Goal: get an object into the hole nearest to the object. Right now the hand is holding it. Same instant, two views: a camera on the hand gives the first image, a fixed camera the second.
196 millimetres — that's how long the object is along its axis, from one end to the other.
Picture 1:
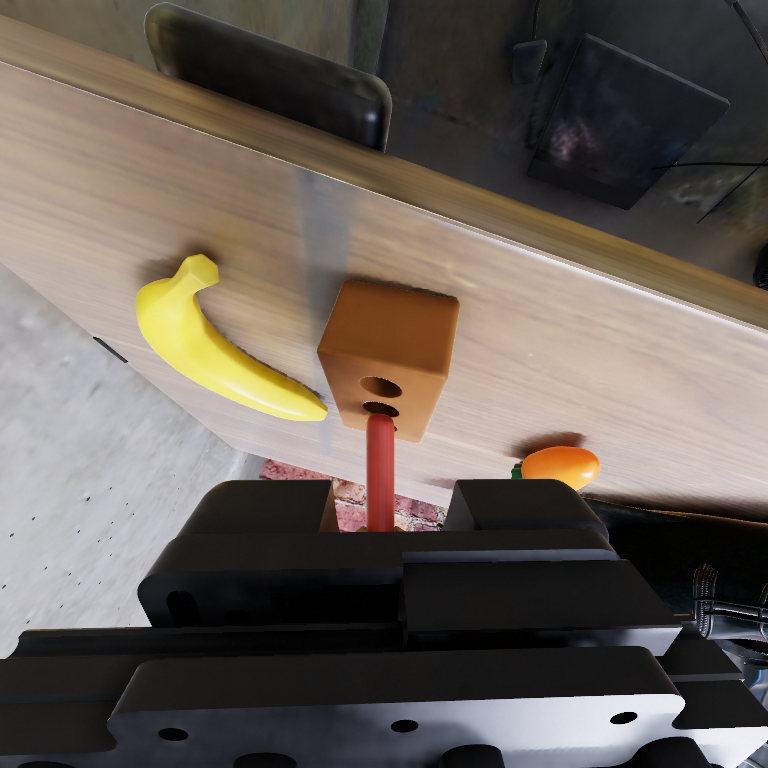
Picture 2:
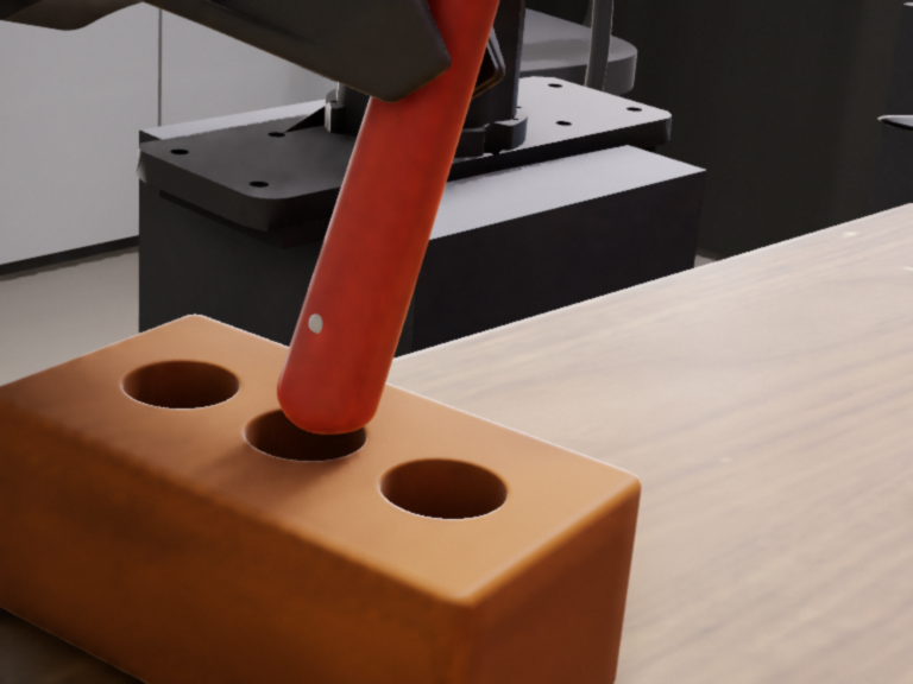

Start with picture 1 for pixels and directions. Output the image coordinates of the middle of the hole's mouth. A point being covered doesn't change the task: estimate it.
(380, 409)

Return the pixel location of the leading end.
(380, 414)

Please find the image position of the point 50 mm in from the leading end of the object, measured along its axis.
(372, 514)

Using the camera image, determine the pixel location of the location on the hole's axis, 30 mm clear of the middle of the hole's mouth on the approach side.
(366, 464)

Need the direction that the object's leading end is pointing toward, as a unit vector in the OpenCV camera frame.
[0.07, -0.94, 0.35]

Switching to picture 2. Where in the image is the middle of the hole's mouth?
(305, 433)

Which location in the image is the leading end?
(317, 427)

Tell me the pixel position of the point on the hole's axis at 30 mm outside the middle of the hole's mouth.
(313, 262)

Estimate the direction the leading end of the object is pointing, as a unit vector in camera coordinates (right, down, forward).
[-0.25, 0.92, 0.29]

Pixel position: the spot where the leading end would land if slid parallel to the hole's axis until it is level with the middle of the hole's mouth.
(317, 437)

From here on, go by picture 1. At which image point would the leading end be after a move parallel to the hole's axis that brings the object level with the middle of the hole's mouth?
(380, 411)

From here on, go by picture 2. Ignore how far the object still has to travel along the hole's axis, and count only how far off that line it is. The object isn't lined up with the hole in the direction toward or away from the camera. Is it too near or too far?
Too near

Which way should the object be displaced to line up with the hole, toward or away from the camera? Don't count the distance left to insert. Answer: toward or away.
away

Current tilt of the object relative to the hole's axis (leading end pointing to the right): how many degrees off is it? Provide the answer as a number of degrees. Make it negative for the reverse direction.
-10

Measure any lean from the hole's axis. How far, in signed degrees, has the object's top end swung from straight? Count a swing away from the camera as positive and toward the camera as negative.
+4°

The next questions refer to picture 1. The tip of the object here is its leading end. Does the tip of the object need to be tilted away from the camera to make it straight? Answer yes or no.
yes

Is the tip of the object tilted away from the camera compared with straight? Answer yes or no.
no

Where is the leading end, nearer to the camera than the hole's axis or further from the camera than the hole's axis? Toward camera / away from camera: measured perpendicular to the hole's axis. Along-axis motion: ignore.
Further

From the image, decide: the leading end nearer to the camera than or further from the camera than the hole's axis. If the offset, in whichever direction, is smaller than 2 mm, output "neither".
Further
